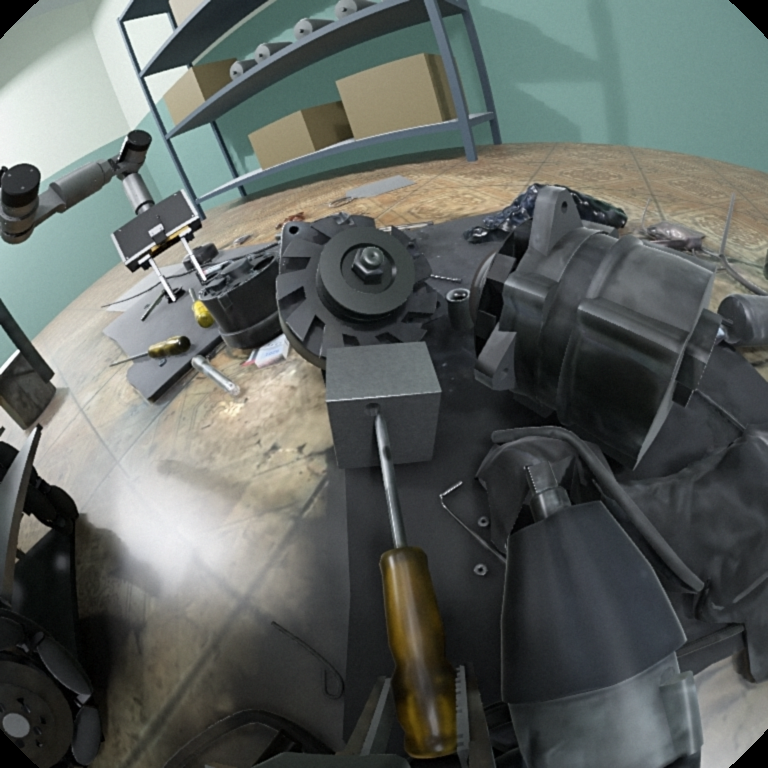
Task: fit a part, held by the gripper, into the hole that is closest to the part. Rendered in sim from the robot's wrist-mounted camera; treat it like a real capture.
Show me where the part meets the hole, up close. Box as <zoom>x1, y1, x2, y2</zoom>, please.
<zoom>340, 380, 440, 480</zoom>
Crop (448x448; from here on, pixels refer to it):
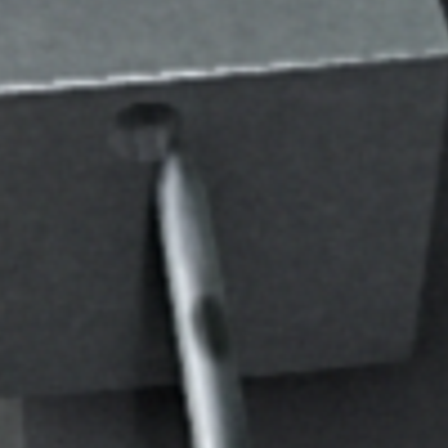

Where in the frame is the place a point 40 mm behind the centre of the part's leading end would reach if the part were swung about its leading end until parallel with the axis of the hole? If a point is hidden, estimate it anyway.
(206, 387)

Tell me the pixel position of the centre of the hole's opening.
(147, 132)

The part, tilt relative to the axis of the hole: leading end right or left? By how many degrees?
Left, 1°

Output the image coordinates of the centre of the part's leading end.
(172, 141)

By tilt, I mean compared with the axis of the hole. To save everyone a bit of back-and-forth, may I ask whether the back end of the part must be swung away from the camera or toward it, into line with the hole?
Toward

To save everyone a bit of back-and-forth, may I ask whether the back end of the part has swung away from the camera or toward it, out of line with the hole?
Away

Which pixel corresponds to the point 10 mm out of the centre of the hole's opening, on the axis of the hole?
(154, 187)

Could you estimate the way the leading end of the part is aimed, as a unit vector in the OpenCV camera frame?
[-0.13, -0.70, 0.70]

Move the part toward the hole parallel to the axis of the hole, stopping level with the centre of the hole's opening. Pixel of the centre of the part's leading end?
(171, 130)

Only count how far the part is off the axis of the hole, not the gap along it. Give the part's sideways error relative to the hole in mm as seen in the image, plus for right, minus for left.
+3.1 mm

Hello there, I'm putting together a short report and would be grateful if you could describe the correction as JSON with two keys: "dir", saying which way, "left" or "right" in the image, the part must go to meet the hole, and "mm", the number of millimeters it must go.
{"dir": "left", "mm": 3.1}

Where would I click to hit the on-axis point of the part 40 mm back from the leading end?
(215, 398)

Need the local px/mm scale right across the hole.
7.5
